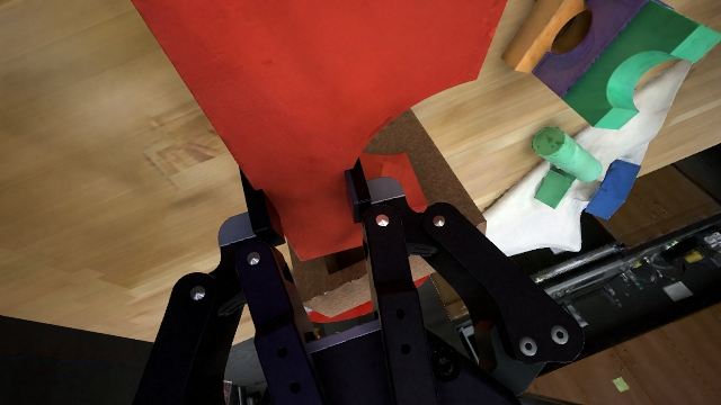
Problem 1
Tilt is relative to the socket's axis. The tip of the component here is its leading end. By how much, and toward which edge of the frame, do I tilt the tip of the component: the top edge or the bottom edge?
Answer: 3° toward the bottom edge

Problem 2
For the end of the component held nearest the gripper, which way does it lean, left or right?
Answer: right

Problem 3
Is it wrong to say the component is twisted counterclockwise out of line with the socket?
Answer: Yes

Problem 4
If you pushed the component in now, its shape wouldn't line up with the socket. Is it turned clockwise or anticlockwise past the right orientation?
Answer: It's turned clockwise past it.

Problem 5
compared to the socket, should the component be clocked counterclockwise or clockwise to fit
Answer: counterclockwise

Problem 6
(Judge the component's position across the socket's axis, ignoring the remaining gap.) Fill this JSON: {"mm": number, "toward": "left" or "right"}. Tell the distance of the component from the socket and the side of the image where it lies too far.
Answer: {"mm": 9.2, "toward": "left"}

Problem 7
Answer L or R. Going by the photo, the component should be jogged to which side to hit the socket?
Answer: R

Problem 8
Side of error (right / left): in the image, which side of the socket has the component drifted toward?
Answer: Left
